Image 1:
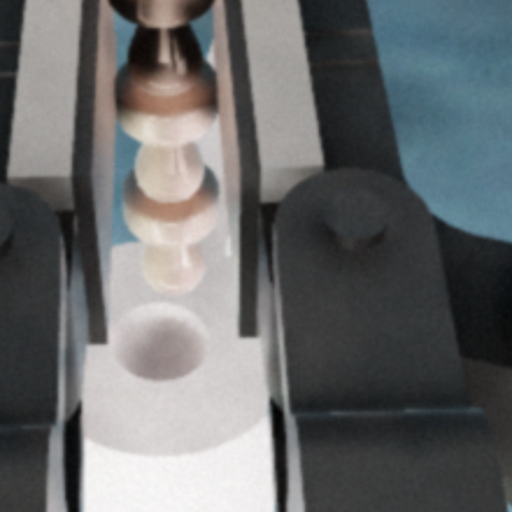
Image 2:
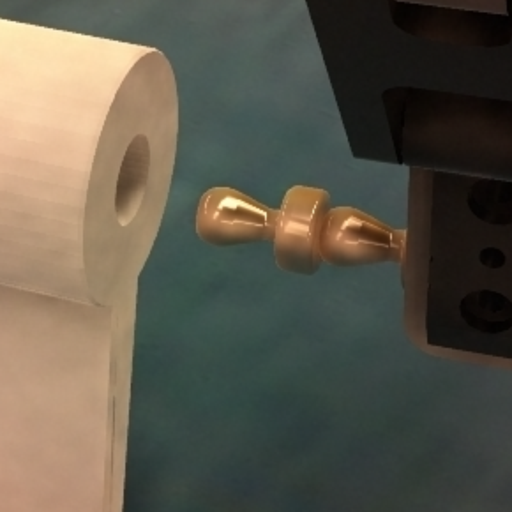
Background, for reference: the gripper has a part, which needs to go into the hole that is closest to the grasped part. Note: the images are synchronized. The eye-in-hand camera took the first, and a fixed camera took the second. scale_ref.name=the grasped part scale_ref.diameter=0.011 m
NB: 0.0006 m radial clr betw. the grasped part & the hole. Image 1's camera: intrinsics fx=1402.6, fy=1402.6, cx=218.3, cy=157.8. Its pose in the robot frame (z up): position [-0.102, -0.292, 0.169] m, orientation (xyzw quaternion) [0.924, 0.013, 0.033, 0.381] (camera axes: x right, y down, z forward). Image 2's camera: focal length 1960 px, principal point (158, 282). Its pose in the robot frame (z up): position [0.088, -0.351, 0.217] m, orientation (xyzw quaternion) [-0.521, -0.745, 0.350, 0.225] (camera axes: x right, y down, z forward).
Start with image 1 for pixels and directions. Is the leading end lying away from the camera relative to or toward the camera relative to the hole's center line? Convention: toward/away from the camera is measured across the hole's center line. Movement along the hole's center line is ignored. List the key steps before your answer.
Image 1: leading end at (174, 277), hole at (160, 341)
Image 2: leading end at (200, 213), hole at (132, 179)
Let g be the gap along the axis, d the offset away from image 1's camera, and s the offset to the right in image 1
s ≈ 1.4 mm
In image 1 it looks 7.6 mm out along the axis: 0.61 g + 0.79 d - 0.01 s = 7.6
In image 2 it looks 9.4 mm out along the axis: 0.95 g + 0.19 d - 0.25 s = 9.4
Solving: g = 9.9 mm, d = 2.0 mm
Answer: Away
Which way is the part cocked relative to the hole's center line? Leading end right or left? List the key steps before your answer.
Leading end at (174, 277)
30 mm back along its center line: (166, 93)
If it were straight, that would be at (182, 91)
The difference has a component of 15.5 px left
At about 9.56 px/mm, that's 15.5 / 9.56 = 1.6 mm
Its tail end leans asin(1.6 / 30) = 3° that way, so its leading end points right
Answer: Right
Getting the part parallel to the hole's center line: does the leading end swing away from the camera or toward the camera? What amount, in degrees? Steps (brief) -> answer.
If it were straight, the part would be seen about 40° from end-on
It's seen about 40° from end-on
Its tail end leans 40 - 40 = 0°
Answer: 0°
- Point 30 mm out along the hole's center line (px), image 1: (165, 170)
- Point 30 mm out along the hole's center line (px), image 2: (356, 226)
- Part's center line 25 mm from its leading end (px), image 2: (392, 245)
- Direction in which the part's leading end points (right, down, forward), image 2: [-0.95, -0.17, 0.26]
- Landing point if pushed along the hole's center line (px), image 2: (129, 198)
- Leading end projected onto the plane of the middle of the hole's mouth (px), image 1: (172, 328)
